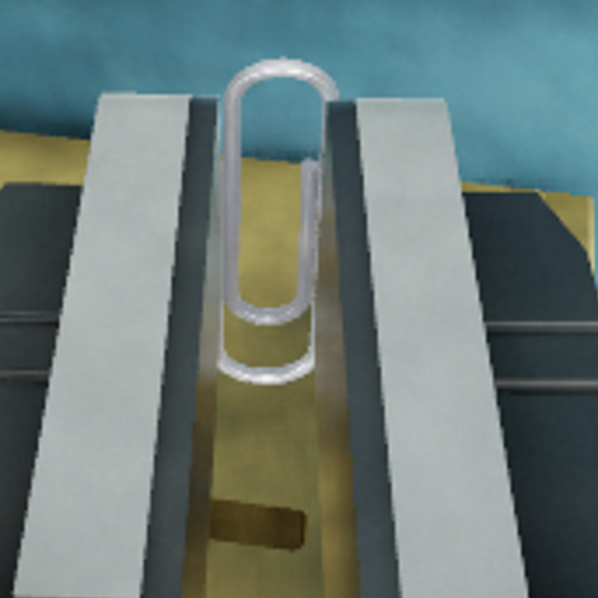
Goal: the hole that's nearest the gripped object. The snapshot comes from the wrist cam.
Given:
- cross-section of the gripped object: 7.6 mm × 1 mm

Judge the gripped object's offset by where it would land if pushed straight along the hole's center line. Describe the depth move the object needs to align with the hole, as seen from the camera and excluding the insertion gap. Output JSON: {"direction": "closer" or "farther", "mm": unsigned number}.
{"direction": "closer", "mm": 1.6}
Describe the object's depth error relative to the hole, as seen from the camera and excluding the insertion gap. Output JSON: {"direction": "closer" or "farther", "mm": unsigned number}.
{"direction": "farther", "mm": 1.6}
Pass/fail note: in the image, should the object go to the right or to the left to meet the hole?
To the left
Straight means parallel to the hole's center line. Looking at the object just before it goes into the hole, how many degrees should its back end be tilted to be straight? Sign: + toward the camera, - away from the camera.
-10°
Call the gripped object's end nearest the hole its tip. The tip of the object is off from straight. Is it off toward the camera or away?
away
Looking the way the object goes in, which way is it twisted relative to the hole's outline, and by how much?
Counterclockwise, 9°
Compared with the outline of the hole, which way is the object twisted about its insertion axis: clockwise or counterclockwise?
It's twisted counterclockwise.
